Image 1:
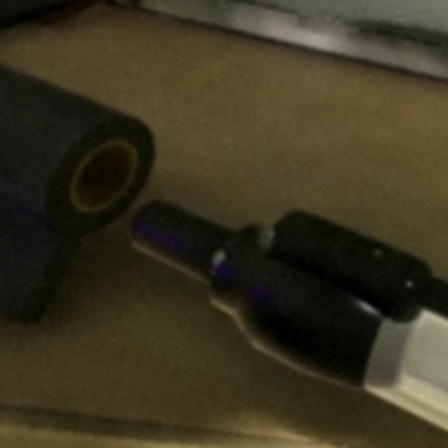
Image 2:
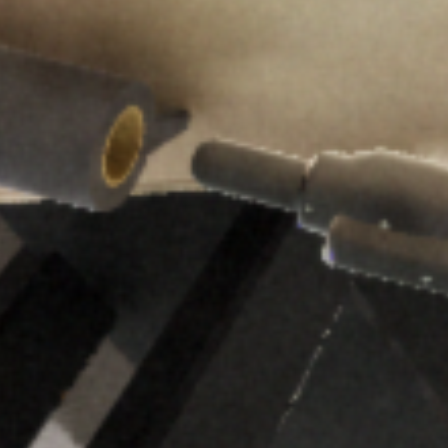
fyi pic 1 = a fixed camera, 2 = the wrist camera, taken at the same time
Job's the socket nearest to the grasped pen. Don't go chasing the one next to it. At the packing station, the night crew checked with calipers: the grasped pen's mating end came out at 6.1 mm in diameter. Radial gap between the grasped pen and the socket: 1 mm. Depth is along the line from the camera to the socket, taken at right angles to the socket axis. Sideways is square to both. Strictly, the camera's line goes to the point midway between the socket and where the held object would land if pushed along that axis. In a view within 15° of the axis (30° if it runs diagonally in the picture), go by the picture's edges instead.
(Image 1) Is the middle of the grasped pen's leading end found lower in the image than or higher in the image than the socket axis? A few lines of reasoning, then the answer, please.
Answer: Leading end at (142, 218), socket at (105, 175)
Gap along the axis ≈ 7.5 mm
Pushed straight in, it lands at (94, 196)
Its miss has a component of 24.1 px down in the image
Scale that way ≈ 9.15 px/mm
Offset = 24.1 / 9.15 = 2.6 mm
=> Lower

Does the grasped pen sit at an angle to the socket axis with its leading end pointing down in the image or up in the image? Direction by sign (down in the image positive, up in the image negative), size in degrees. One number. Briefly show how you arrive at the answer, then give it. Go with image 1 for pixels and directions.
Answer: Leading end at (142, 218)
30 mm back along its center line: (364, 322)
If it were straight, that would be at (365, 320)
The difference has a component of 2.1 px down in the image
At about 10.69 px/mm, that's 2.1 / 10.69 = 0.2 mm
Its rear end leans asin(0.2 / 30) = 0° that way
=> 0
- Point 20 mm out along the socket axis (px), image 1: (239, 234)
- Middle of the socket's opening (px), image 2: (123, 146)
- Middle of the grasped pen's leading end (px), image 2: (197, 159)
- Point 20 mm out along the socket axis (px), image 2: (294, 189)
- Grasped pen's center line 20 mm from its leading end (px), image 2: (366, 201)
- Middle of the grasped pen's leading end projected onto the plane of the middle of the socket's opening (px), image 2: (134, 143)
